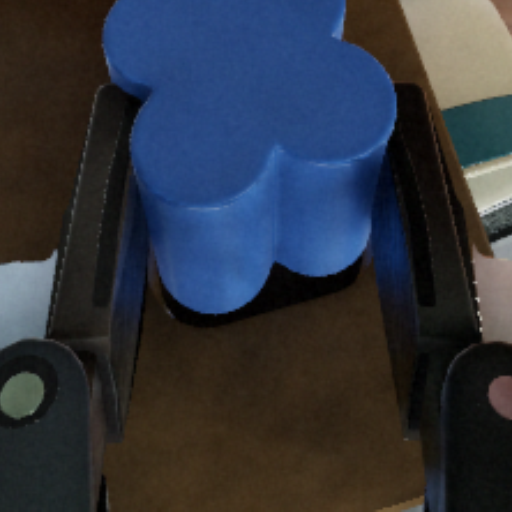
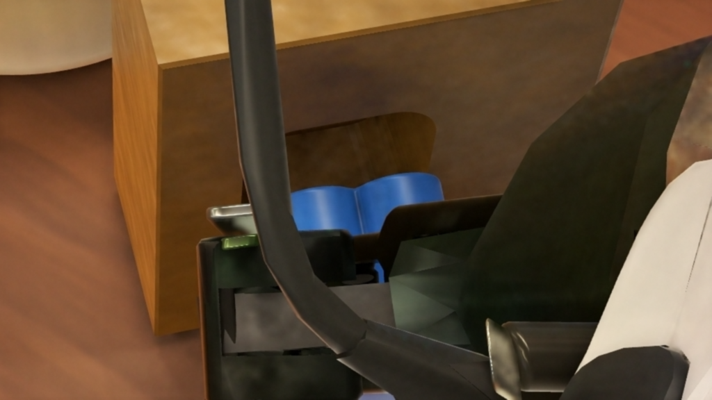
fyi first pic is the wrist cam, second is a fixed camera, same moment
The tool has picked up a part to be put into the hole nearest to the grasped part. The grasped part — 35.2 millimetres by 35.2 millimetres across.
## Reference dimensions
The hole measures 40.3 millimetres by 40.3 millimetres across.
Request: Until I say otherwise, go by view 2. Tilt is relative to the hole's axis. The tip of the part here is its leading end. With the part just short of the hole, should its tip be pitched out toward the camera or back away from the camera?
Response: Back away from the camera

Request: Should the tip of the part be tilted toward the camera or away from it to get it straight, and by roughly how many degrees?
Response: Away from the camera, 11°

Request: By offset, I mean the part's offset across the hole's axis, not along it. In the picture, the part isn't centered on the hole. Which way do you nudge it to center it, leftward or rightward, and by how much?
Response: Leftward, 0.8 mm

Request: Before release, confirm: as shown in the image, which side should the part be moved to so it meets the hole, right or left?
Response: Left

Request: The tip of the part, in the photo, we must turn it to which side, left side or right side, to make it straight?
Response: left

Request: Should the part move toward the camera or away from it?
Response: away

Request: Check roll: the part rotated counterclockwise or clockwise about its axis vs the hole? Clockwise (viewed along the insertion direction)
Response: Counterclockwise

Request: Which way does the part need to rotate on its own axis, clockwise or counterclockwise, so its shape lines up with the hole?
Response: Clockwise
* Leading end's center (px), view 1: (248, 186)
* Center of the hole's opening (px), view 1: (248, 185)
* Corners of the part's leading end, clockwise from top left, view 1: (121, 125), (308, 67), (389, 254), (174, 333)
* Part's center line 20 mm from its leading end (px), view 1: (246, 129)
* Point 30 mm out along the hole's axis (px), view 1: (245, 144)
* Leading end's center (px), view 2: (351, 207)
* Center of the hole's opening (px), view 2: (337, 175)
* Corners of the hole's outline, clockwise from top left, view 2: (245, 139), (441, 104), (420, 208), (238, 242)
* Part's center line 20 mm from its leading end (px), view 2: (369, 301)
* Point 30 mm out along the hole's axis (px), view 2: (375, 300)
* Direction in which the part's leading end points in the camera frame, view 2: [-0.18, -0.94, 0.30]
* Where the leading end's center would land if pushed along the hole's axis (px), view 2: (339, 170)
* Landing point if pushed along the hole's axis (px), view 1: (248, 196)
